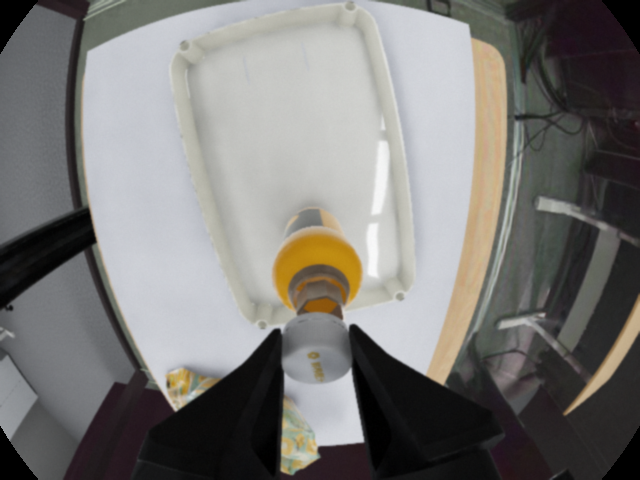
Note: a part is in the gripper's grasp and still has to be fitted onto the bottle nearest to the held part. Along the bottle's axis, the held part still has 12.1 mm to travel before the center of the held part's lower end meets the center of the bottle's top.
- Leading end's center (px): (315, 335)
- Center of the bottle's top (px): (321, 316)
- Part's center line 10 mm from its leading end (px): (316, 351)
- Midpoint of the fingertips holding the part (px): (315, 337)
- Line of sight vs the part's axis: 49°
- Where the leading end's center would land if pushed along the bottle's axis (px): (314, 319)
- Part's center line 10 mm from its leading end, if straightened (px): (316, 349)
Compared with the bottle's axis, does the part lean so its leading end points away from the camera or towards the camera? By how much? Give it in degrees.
7° towards
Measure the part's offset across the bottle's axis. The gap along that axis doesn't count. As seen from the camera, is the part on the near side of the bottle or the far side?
far
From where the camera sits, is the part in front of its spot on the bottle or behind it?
behind
